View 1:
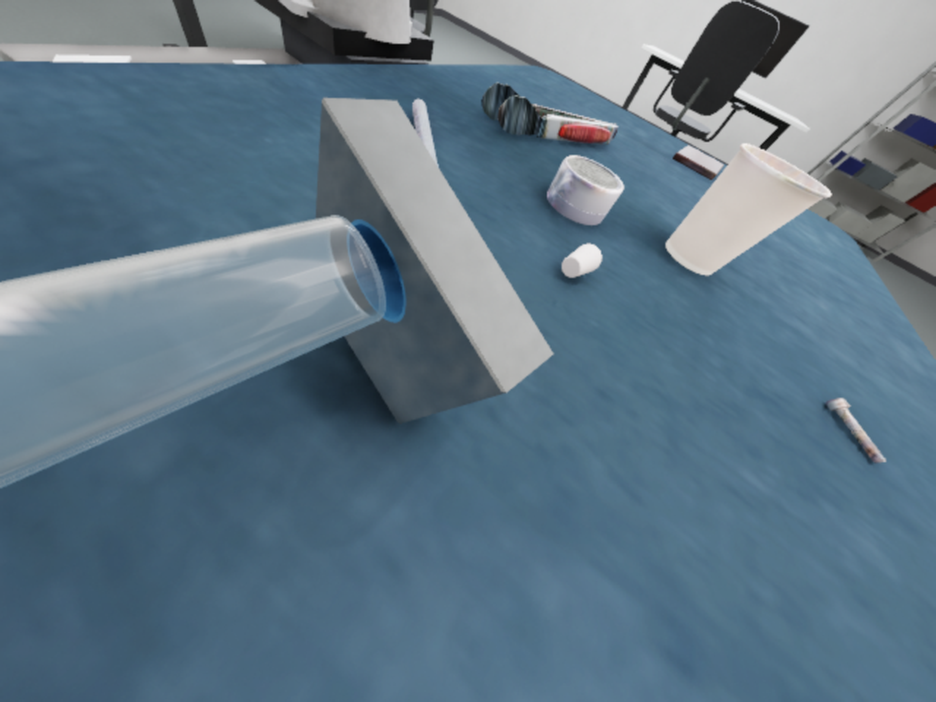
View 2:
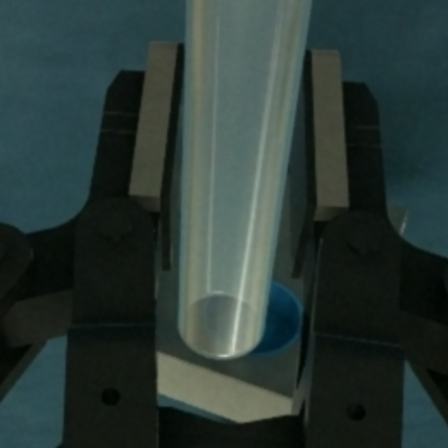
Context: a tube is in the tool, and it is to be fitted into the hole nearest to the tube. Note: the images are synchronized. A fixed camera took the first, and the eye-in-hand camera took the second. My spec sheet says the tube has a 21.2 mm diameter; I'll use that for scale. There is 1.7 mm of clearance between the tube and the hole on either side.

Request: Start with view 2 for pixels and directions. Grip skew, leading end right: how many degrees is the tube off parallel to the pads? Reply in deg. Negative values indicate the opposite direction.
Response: 0
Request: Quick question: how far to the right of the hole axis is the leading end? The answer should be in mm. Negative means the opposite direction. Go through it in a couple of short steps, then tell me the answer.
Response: Leading end at (221, 325), hole at (253, 314)
Gap along the axis ≈ 9.9 mm
Pushed straight in, it lands at (218, 349)
Its miss has a component of 30.4 px left
Scale that way ≈ 3.9 px/mm
Offset = 30.4 / 3.9 = 7.8 mm
Answer: -7.8
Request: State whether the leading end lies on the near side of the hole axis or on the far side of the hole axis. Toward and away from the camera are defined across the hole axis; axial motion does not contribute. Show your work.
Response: View 2: leading end at (221, 325), hole at (253, 314)
View 1: leading end at (356, 271), hole at (374, 274)
Let g be the gap along the axis, d the offset away from view 2's camera, and s the offset to the right in view 2
s ≈ -7.8 mm
In view 2 it looks -3.7 mm out along the axis: 0.63 g + 0.78 d + 0.02 s = -3.7
In view 1 it looks 3.1 mm out along the axis: 0.91 g + 0.32 d + 0.25 s = 3.1
Solving: g = 10.0 mm, d = -12.6 mm
Answer: near side
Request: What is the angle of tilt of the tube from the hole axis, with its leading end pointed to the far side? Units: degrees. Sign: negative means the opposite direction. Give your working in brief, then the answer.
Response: If it were straight, the tube would be seen about 38° from end-on
It's seen about 38° from end-on
Its rear end leans 38 - 38 = 0°
Answer: 0
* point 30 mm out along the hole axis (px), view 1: (244, 318)
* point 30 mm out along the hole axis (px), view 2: (263, 235)
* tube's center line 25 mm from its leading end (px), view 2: (227, 255)
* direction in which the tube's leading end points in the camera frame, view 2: [-0.02, 0.66, 0.75]
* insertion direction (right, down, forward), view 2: [-0.02, 0.66, 0.75]
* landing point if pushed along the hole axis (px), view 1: (398, 258)
